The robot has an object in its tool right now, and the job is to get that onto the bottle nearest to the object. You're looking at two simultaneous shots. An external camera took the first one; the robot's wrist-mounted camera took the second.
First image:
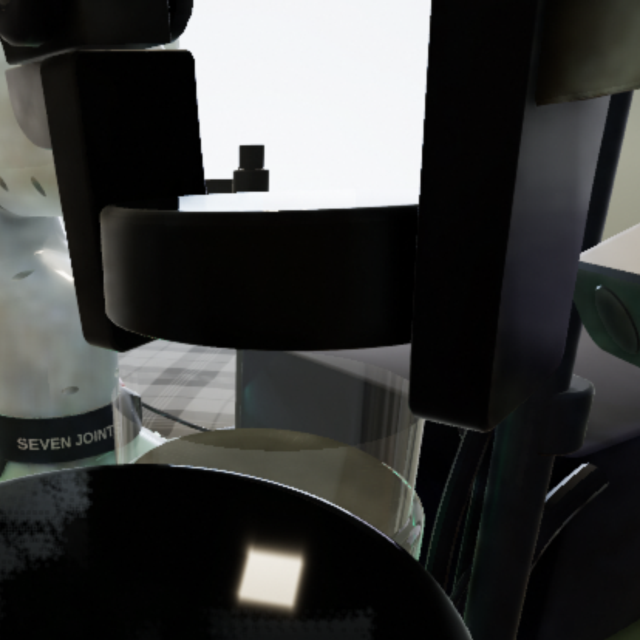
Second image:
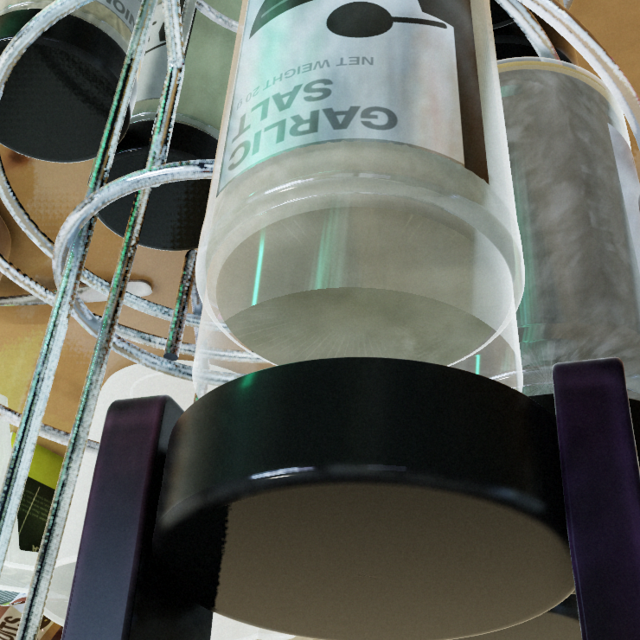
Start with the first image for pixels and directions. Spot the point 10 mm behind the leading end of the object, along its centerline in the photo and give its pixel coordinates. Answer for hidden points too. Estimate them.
(290,219)
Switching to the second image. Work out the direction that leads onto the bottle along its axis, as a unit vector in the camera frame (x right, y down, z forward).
[0.04, -0.75, 0.66]
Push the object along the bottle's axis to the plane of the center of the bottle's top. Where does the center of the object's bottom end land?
(372,296)
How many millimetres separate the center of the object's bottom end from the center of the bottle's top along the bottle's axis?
24.0 mm
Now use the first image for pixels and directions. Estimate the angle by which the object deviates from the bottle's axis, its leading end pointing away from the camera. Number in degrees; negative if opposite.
0.2
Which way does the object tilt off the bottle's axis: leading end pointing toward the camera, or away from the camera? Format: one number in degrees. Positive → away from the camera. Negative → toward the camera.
0.2
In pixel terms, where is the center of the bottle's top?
(259,476)
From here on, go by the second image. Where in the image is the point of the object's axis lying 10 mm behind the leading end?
(367,553)
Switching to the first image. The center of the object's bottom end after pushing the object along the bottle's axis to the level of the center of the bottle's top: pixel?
(279,477)
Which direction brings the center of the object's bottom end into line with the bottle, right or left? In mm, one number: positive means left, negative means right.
2.8
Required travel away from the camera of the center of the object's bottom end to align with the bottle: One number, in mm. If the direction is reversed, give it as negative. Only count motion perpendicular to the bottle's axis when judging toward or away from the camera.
0.1
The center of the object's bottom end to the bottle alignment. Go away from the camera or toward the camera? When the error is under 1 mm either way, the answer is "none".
none
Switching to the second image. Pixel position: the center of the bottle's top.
(358,305)
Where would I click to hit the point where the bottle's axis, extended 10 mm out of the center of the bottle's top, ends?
(356,370)
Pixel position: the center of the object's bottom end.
(369,466)
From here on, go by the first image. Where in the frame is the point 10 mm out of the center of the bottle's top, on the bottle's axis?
(261,409)
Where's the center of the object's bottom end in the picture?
(287,304)
